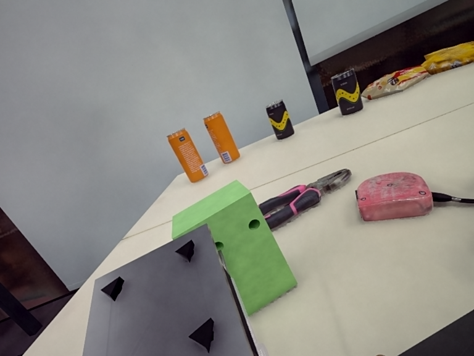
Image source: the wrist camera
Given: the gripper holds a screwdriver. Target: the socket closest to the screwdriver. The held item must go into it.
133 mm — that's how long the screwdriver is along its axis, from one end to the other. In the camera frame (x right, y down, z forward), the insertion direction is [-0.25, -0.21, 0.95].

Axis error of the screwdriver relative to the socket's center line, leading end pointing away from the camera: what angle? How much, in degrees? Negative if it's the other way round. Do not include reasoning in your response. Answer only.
-22

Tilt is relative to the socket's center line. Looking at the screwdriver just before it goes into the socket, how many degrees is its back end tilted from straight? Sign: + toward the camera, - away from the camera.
-22°

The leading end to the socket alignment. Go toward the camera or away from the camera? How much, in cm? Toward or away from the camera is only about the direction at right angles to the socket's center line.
0.00 cm

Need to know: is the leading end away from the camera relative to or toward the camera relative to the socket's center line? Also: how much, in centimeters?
0.00 cm

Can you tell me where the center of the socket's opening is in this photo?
(217, 247)

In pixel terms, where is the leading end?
(218, 250)

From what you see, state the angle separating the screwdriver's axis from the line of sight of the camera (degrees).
53°

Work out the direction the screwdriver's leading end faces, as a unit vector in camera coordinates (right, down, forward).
[-0.34, -0.53, 0.78]

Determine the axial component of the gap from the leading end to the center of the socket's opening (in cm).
0.48 cm

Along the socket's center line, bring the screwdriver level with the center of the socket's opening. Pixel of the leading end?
(217, 247)

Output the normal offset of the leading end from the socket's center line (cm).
0.01 cm
